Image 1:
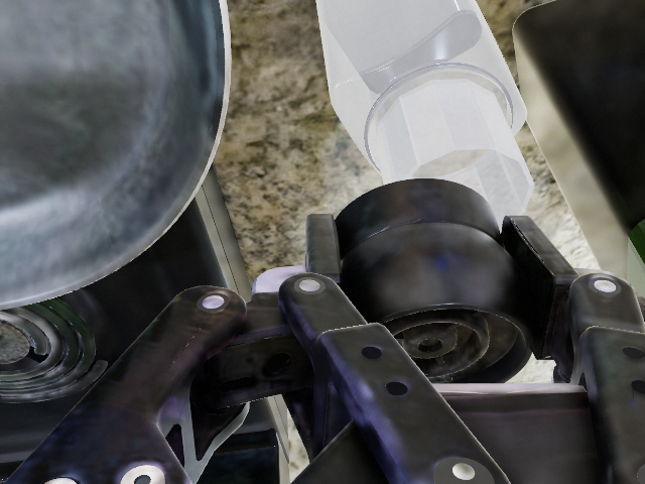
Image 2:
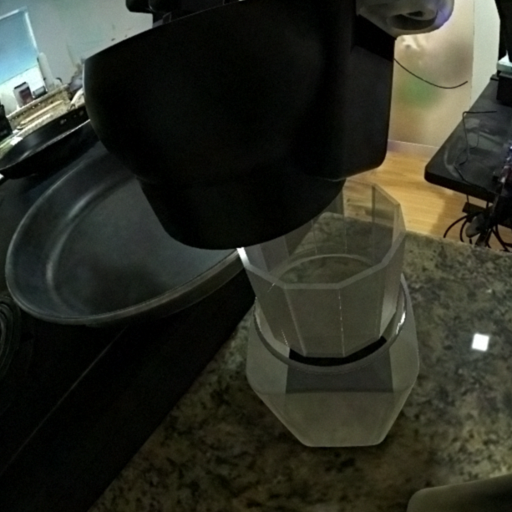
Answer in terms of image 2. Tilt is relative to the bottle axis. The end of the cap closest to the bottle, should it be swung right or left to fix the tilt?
It should be swung left.

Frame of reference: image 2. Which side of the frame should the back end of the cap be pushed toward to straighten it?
Right

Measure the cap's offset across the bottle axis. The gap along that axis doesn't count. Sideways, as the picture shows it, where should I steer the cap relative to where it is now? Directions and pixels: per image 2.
Further right

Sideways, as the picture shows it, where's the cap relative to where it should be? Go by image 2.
Too far left

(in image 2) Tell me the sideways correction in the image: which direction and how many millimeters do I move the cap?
Right, 14.0 mm

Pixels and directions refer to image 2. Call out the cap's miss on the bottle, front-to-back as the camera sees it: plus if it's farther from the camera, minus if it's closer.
+8.5 mm

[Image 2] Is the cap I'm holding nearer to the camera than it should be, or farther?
It's farther than it should be.
